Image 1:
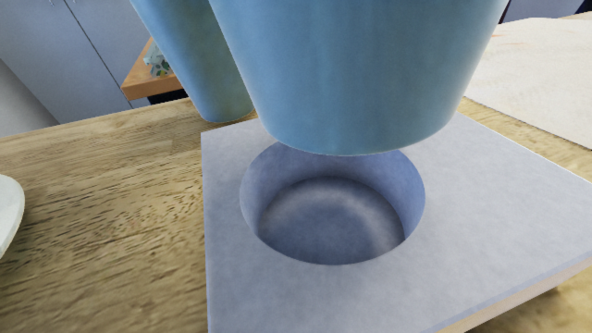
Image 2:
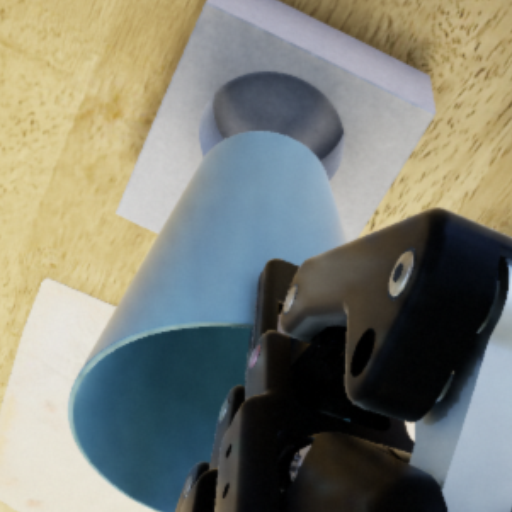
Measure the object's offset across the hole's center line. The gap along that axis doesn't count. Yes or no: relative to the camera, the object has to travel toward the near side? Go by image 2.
Yes
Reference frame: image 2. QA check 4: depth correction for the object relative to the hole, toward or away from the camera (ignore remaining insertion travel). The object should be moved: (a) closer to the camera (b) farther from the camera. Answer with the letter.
a
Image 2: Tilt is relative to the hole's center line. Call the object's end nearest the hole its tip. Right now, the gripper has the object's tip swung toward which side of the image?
Left
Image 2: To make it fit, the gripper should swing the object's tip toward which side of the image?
Right
